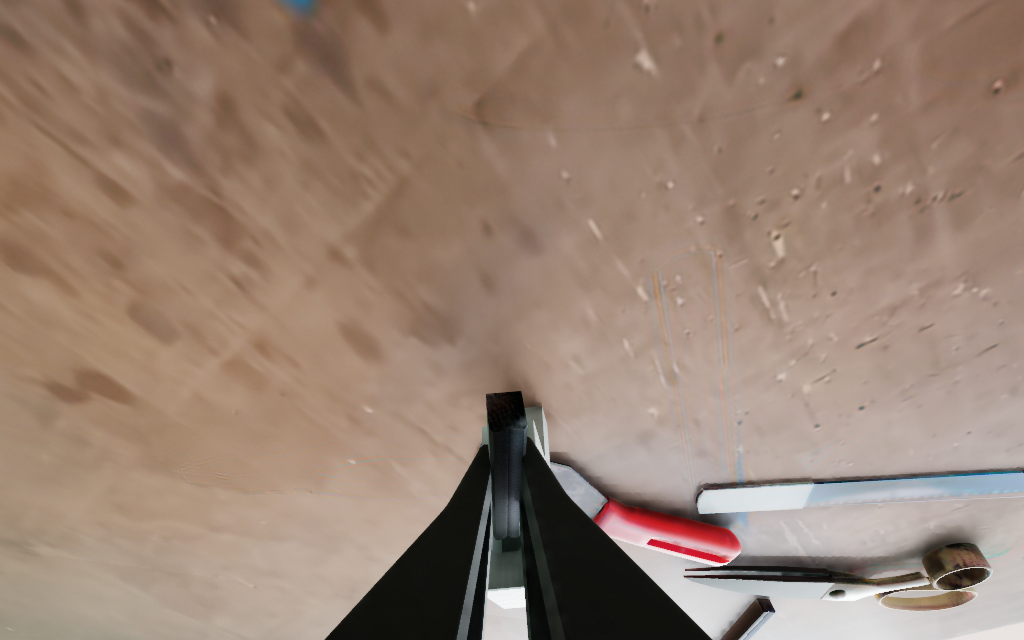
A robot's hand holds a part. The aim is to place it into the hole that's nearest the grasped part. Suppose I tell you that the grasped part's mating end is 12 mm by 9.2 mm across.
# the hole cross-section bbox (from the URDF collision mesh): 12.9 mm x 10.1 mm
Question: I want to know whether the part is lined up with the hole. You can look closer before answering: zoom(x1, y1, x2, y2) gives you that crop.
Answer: zoom(410, 440, 560, 590)
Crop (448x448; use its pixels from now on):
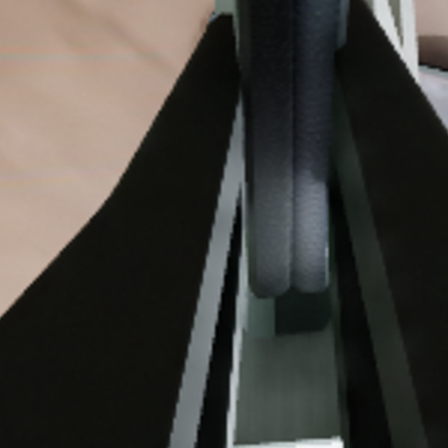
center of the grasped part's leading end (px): [285, 239]
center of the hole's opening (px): [285, 269]
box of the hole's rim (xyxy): [241, 203, 332, 339]
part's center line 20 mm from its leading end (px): [286, 151]
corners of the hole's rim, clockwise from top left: [241, 212], [325, 203], [332, 330], [241, 339]
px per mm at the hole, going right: 8.7
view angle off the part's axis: 23°
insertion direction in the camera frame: [0.19, 0.69, 0.70]
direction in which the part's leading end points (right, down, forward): [-0.02, 0.79, 0.62]
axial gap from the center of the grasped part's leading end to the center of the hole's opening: 0.002 m
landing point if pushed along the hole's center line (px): [288, 244]
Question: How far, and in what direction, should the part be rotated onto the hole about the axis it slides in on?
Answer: 5 degrees clockwise
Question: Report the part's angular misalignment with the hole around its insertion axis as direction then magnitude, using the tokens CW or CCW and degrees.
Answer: CCW 5
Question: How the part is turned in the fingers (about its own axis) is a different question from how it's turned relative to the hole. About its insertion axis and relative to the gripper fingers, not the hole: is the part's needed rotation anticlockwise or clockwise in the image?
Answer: clockwise
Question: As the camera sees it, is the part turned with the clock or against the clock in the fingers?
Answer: against
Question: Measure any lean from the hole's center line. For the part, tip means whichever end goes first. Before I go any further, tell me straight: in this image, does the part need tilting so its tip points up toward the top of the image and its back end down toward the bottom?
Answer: Yes
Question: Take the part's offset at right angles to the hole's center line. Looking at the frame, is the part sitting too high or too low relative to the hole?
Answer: Too high
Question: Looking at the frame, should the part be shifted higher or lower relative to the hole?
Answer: Lower
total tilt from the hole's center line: 14°
